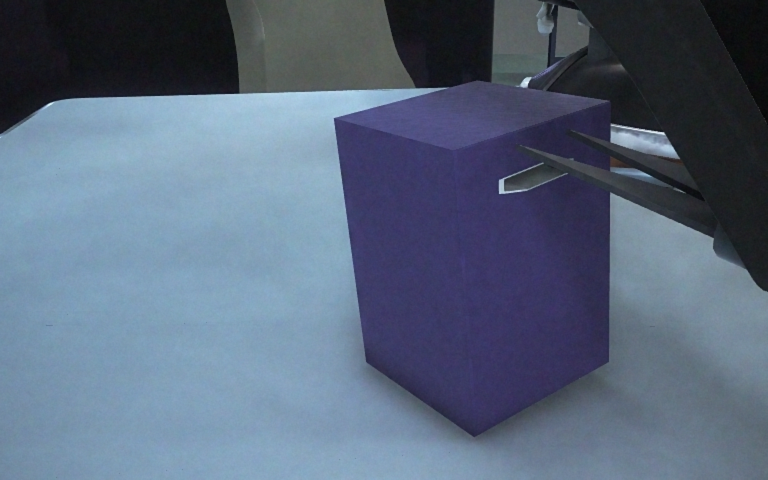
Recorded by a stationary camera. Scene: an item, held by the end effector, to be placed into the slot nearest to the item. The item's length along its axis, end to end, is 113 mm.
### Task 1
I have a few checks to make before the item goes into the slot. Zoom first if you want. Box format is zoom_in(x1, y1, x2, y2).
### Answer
zoom_in(438, 10, 768, 340)
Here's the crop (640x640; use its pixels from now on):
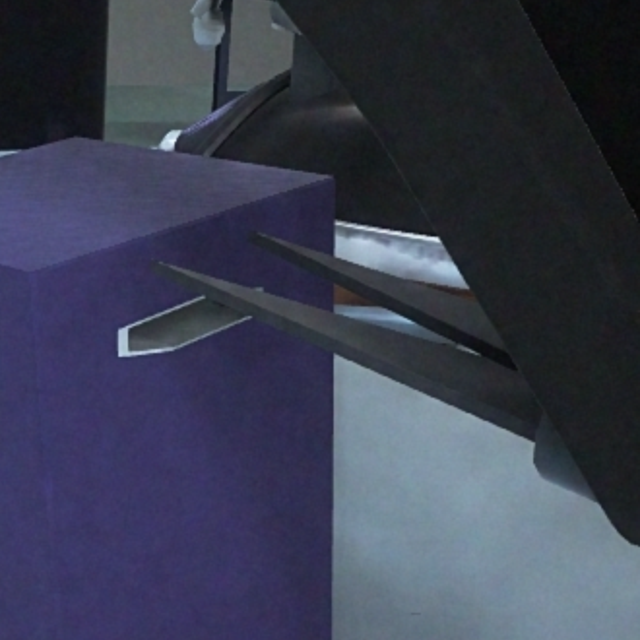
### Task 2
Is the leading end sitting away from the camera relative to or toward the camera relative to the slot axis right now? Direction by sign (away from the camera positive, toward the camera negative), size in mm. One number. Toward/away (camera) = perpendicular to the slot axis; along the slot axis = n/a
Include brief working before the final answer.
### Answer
Leading end at (200, 250), slot at (192, 321)
Gap along the axis ≈ 5.9 mm
Pushed straight in, it lands at (155, 240)
Its miss has a component of 56.6 px toward the camera
Scale that way ≈ 7.05 px/mm
Offset = 56.6 / 7.05 = 8.0 mm
So: -8.0
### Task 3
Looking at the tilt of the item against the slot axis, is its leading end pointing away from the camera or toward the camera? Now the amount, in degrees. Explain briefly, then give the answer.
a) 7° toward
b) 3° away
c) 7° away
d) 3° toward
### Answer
If it were straight, the item would be seen about 47° from end-on
It's seen about 50° from end-on
Its back end leans 50 - 47 = 3° away from the camera, so its leading end points toward the camera
So: d
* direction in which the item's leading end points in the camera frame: [-0.58, -0.37, 0.73]
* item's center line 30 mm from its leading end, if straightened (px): (478, 311)
